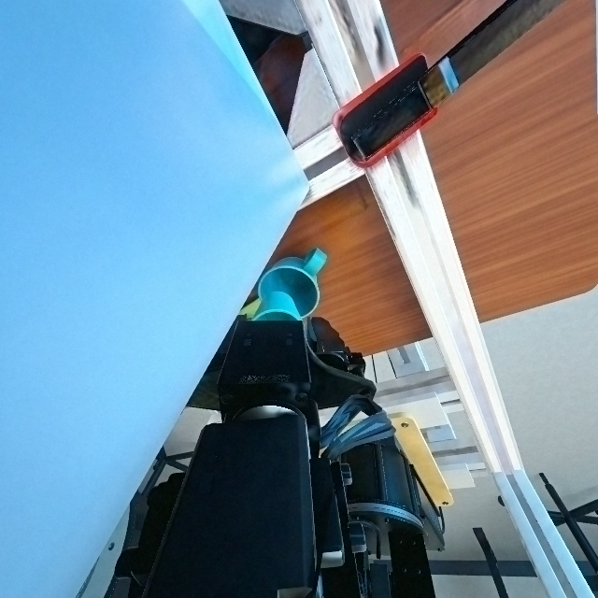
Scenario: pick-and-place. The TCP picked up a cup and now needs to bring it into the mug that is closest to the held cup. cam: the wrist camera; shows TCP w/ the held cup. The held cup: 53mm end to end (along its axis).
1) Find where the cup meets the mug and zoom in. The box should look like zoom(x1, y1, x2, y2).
zoom(210, 230, 340, 360)
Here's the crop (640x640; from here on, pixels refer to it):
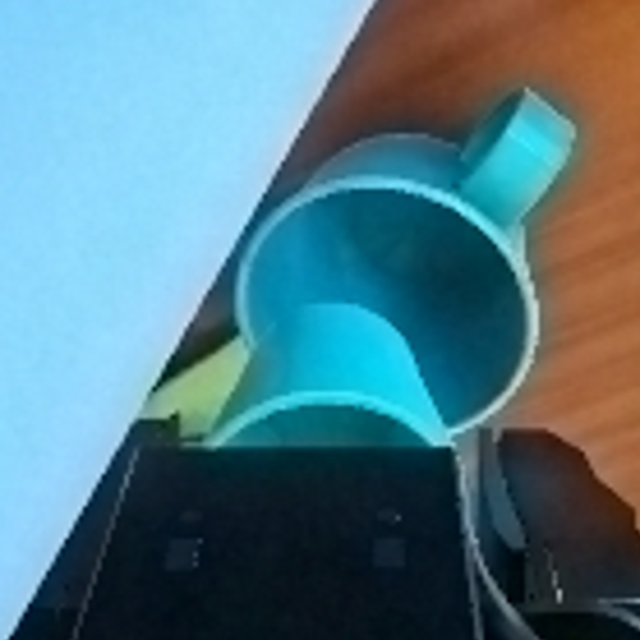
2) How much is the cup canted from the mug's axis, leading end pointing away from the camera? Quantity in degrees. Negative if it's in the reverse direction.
13
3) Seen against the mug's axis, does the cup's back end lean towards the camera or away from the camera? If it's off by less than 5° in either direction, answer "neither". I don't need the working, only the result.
Towards
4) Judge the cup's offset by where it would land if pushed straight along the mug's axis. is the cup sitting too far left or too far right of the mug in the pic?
too far left
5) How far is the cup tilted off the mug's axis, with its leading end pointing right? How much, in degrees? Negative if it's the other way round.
-7
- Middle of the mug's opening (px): x=383, y=320
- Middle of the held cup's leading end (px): x=331, y=379
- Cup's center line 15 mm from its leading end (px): x=330, y=415
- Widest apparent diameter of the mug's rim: 286 px
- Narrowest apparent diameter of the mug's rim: 242 px
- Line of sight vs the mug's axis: 32°
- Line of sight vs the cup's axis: 23°
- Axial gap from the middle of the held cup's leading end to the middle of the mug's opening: 20.4 mm
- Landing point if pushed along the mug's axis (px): x=353, y=321
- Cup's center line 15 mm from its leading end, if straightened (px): x=313, y=428
